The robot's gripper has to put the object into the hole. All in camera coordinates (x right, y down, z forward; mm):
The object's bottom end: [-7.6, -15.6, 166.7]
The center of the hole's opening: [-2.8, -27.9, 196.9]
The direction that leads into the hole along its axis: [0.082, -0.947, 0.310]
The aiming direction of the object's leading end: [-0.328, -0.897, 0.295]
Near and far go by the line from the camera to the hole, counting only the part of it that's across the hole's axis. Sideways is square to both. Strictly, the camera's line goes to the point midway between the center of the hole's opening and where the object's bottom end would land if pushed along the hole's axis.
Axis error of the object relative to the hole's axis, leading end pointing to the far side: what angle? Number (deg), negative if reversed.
2
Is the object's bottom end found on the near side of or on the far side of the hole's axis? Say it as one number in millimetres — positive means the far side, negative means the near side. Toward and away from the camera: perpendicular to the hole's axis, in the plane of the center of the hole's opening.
-25
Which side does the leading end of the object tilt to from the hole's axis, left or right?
Left
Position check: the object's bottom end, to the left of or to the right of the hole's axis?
Left
